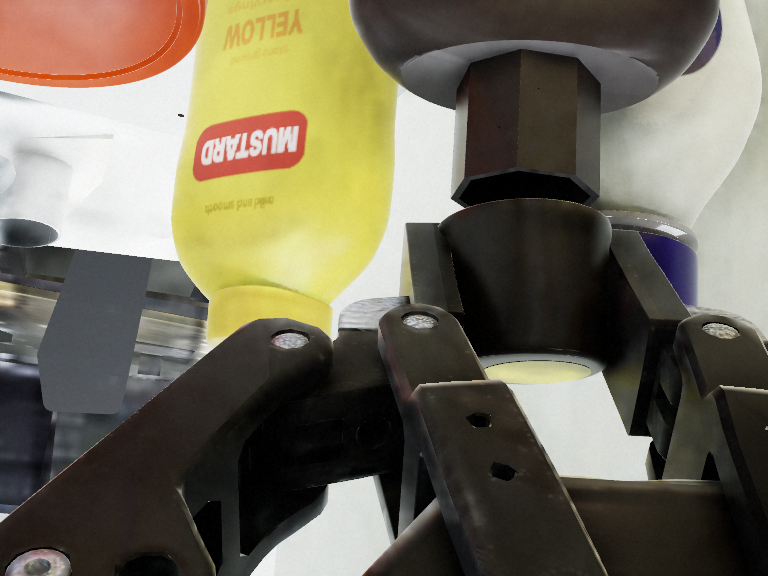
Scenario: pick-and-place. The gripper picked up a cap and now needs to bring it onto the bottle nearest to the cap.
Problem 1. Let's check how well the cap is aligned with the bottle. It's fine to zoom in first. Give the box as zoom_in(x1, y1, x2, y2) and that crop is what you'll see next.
zoom_in(350, 50, 710, 410)
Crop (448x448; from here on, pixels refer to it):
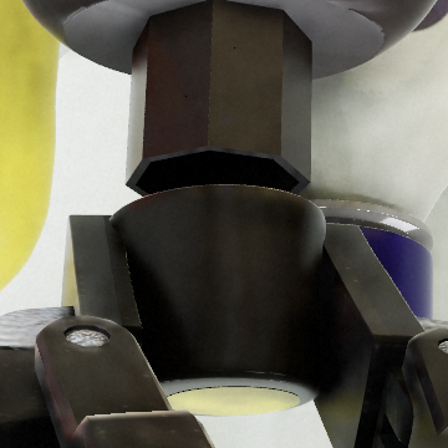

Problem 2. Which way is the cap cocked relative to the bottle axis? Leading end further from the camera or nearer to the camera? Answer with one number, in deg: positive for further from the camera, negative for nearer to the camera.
0

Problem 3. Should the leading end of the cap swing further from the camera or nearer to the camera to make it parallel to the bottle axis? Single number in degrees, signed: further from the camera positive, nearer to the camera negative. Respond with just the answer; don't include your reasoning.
0

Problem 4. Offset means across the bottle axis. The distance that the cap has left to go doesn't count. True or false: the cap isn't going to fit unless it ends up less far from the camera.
True

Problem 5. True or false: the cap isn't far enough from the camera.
False

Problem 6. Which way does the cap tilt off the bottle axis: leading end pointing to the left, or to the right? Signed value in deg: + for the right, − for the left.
-3

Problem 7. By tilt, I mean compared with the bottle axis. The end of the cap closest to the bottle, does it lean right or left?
It leans left.
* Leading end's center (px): (214, 225)
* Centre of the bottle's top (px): (216, 183)
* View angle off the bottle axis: 68°
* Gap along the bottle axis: 4.0 mm
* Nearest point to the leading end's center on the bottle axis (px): (215, 209)
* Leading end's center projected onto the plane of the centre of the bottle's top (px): (215, 200)
